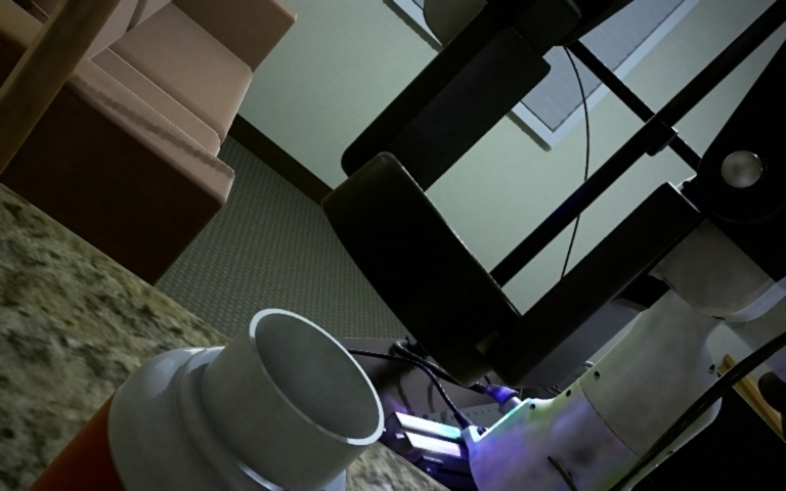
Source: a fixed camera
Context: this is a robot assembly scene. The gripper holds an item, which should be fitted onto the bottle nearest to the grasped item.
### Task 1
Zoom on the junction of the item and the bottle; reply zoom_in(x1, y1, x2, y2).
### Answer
zoom_in(80, 31, 540, 491)
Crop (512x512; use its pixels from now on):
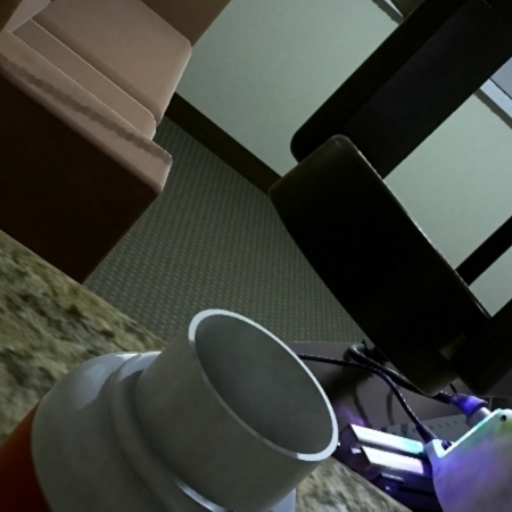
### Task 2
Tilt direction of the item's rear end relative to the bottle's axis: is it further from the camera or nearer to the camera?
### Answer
Further
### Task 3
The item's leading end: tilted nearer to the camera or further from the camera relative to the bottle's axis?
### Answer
Nearer
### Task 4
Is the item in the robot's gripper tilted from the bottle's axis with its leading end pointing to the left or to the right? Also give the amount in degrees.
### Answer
7° left
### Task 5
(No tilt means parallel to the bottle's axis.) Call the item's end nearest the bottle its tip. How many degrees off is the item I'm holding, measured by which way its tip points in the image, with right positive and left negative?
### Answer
-7°
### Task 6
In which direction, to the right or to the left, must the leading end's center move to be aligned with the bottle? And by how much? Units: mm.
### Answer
0 mm
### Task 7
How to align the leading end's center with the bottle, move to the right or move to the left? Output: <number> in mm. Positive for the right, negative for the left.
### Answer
0
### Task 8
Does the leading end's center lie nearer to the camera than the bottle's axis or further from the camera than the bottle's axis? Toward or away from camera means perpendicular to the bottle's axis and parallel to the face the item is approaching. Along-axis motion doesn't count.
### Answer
Nearer
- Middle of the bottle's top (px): (265, 380)
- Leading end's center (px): (350, 292)
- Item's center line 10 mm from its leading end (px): (401, 251)
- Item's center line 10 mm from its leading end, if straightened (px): (395, 247)
